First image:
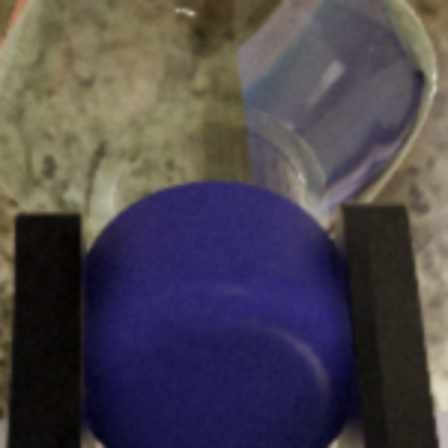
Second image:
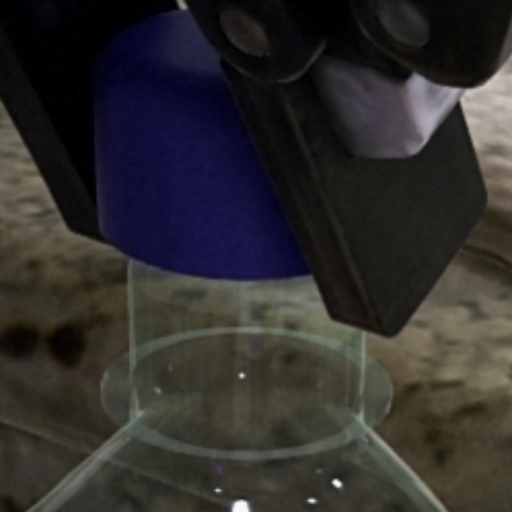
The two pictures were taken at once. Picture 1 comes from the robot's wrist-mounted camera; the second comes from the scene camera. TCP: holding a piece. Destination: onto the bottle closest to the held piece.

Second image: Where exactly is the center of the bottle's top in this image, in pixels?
(249, 269)

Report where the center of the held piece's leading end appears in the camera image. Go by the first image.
(211, 292)

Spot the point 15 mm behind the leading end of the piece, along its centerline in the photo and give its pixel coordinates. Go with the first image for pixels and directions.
(216, 374)

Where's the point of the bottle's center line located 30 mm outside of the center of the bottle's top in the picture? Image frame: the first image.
(219, 428)

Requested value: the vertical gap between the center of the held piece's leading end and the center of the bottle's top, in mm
5.4

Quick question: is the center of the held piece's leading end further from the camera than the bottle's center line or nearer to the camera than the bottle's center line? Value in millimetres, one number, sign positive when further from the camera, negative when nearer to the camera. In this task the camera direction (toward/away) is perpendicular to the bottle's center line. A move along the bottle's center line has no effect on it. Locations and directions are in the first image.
-0.3

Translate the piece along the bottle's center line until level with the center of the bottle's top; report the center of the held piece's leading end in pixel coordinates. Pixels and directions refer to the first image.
(210, 267)

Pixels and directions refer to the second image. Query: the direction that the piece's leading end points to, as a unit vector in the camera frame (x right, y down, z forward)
[-0.07, 0.87, 0.48]

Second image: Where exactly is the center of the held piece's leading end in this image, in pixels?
(250, 220)

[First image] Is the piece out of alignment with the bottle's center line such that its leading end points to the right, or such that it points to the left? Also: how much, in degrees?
0°

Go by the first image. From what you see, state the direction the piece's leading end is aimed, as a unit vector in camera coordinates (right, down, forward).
[0.01, -0.53, 0.85]

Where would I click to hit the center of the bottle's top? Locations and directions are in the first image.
(211, 269)

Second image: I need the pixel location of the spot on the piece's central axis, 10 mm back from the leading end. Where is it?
(247, 132)

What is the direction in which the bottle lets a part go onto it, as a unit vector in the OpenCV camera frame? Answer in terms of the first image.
[0.02, -0.49, 0.87]

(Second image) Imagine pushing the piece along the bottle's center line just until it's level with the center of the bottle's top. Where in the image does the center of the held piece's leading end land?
(249, 268)

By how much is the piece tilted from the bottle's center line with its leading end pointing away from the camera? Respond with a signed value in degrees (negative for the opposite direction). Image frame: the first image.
-3

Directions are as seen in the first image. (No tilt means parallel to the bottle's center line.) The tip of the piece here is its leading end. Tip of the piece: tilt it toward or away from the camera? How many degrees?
Away, 3°

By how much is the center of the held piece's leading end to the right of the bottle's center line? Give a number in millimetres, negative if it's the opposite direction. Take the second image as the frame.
0.1

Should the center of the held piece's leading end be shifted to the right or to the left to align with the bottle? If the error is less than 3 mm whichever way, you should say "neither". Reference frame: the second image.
neither
